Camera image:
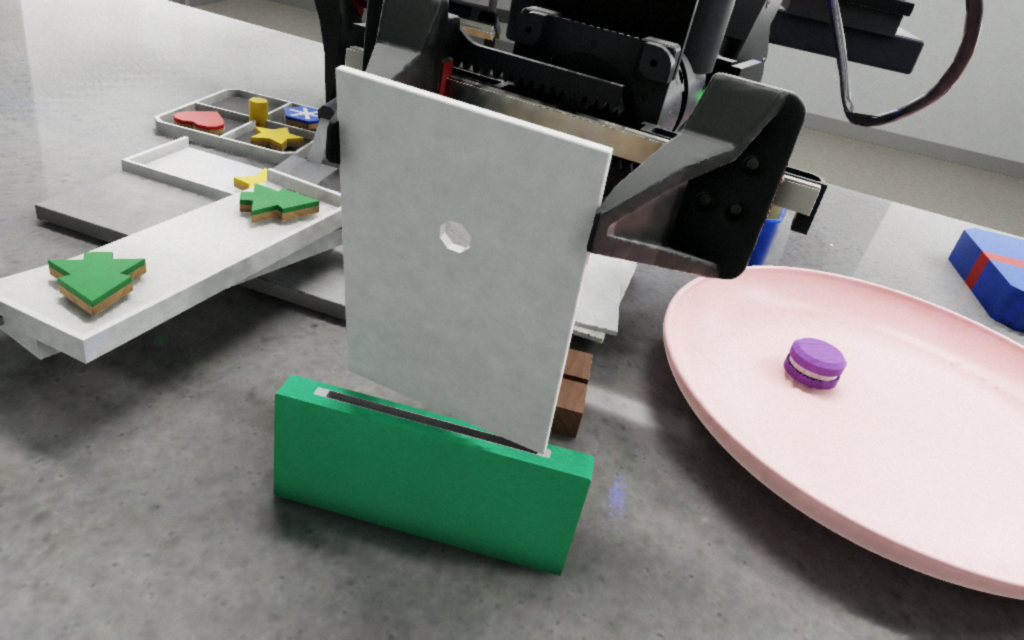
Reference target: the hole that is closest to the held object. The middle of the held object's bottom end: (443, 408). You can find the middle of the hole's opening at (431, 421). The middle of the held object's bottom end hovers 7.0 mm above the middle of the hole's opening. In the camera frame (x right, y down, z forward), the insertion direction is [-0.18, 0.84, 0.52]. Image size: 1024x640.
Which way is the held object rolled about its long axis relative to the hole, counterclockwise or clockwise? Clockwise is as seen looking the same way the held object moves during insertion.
Clockwise
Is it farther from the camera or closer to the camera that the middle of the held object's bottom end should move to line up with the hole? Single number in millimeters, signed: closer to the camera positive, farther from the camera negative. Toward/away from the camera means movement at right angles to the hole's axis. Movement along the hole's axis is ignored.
-1.0
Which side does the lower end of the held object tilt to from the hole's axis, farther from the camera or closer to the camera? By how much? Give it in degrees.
8° farther
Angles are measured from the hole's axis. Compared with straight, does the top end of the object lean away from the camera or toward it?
toward
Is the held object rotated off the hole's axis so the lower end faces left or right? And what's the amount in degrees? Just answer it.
3° right
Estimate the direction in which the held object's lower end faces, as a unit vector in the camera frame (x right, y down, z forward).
[-0.11, 0.76, 0.64]
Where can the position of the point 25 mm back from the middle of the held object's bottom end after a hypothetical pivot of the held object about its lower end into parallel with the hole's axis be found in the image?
(454, 345)
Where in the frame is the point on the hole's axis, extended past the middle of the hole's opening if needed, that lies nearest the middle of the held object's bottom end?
(434, 405)
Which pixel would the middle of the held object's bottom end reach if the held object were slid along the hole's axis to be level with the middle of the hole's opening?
(441, 425)
